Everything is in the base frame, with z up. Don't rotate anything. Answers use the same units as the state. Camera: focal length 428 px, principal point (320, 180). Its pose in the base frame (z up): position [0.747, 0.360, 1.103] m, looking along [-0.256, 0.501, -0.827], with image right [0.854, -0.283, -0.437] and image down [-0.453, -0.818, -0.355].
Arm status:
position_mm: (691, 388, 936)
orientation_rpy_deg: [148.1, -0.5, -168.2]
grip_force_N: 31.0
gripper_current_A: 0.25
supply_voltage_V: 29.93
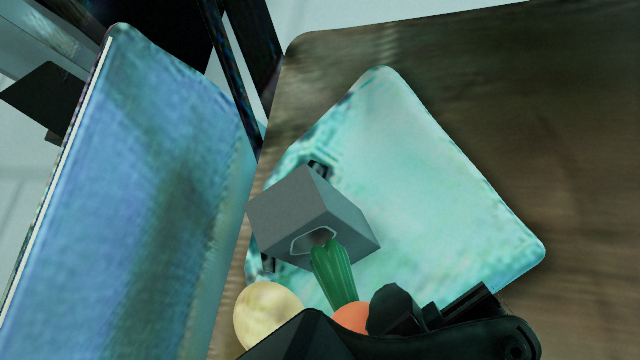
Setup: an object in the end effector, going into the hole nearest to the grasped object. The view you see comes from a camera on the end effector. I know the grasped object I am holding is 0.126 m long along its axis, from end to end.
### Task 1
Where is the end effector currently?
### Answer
(691, 388, 936)

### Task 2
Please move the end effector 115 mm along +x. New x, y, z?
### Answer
(806, 388, 936)

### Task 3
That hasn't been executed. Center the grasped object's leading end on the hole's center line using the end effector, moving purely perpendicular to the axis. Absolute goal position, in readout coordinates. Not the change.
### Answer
(688, 388, 937)
